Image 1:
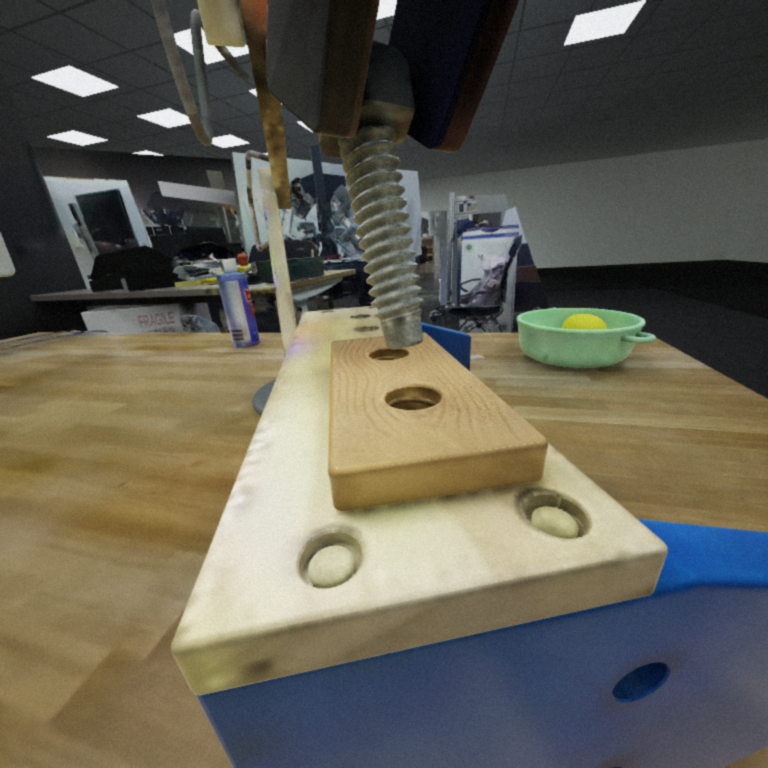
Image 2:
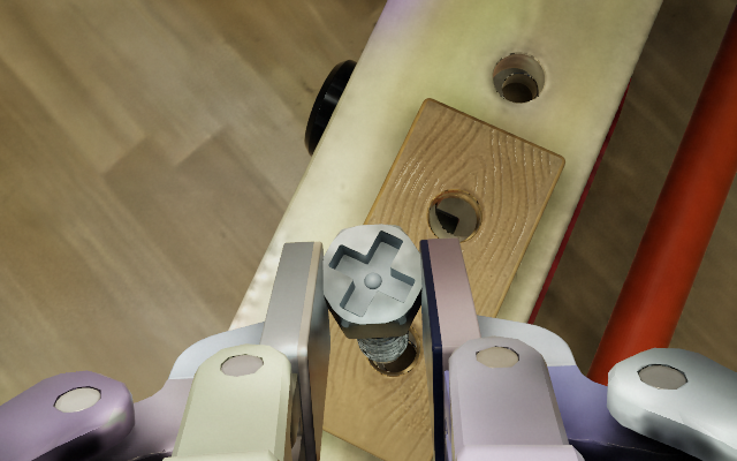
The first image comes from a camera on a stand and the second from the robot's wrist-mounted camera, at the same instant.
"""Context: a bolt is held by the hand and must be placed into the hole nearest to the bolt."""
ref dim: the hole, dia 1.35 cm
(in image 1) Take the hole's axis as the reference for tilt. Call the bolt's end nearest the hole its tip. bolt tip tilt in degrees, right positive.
8
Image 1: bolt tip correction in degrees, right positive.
-8
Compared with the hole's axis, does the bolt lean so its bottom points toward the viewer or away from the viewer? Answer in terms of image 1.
Toward
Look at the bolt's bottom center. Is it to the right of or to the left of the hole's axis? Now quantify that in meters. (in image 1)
Left, 0.0013 m
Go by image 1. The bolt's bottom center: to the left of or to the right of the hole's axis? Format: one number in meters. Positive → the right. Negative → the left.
-0.0013
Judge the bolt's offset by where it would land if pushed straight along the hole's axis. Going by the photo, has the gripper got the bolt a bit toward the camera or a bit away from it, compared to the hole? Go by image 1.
A bit toward the camera, 1.3 mm.
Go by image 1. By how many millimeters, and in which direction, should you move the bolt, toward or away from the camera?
1.3 mm away from the camera
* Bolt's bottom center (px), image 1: x=405, y=345
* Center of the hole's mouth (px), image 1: x=412, y=396
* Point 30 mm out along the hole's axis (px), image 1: x=408, y=265
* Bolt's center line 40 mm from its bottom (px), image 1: x=367, y=145
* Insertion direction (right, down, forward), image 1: [0.06, 0.92, 0.38]
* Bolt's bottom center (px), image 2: x=384, y=346
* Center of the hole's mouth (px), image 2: x=392, y=347
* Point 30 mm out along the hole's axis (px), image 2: x=391, y=341
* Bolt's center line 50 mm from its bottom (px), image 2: x=371, y=274
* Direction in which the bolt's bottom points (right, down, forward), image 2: [0.06, 0.38, 0.92]
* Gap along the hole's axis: 0.0132 m
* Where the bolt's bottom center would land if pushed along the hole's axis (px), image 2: x=385, y=348
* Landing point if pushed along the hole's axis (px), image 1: x=407, y=399
